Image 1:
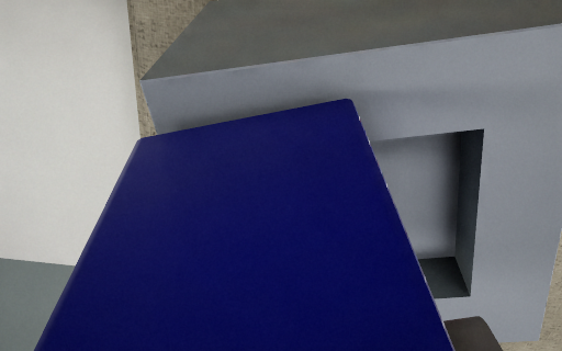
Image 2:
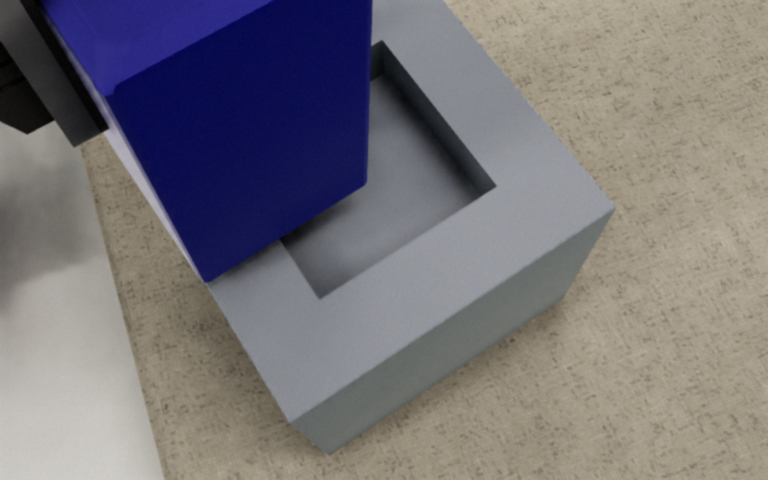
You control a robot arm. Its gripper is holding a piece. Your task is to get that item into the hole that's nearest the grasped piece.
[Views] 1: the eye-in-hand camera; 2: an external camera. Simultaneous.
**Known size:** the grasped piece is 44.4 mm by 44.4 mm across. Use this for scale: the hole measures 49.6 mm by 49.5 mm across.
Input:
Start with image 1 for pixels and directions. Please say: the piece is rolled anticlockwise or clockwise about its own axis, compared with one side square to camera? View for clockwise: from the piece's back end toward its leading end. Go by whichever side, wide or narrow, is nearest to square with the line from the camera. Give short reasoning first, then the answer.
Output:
Across its leading end, its midline runs from (170,221) to (363,187)
Square to the camera, that would run from (165,205) to (363,203)
So it's rolled about 12° anticlockwise
=> Anticlockwise
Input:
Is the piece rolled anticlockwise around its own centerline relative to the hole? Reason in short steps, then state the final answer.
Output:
Across its leading end, its midline runs from (170,221) to (363,187)
Matched to the hole, that would run from (169,218) to (363,190)
So it's rolled about 2° anticlockwise
=> Yes
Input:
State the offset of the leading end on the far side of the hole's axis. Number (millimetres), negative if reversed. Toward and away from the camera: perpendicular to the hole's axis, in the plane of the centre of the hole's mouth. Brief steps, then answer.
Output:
Image 1: leading end at (265,204), hole at (370,231)
Image 2: leading end at (238,162), hole at (352,162)
Let g be the gap along the axis, d the offset away from image 1's camera, and s the offset to the right in image 1
s ≈ -24.1 mm
In image 1 it looks -9.3 mm out along the axis: 0.64 g + 0.76 d + 0.13 s = -9.3
In image 2 it looks 4.9 mm out along the axis: 0.44 g - 0.85 d + 0.27 s = 4.9
Solving: g = 3.9 mm, d = -11.4 mm
=> -11.4
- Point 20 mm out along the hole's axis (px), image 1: (380,293)
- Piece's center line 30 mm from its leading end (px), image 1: (265,308)
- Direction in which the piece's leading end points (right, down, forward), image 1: [-0.03, -0.54, 0.84]
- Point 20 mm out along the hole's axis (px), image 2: (344,121)
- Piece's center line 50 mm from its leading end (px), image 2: (199,31)
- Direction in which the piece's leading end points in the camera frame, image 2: [-0.03, 0.37, 0.93]
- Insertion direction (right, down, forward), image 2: [0.05, 0.34, 0.94]
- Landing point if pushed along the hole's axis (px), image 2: (241,169)
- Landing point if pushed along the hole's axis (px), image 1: (266,194)
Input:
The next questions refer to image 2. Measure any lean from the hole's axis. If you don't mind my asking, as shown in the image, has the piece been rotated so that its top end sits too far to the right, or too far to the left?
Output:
Its top end sits 5° too far to the right.
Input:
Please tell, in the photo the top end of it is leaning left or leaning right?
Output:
right
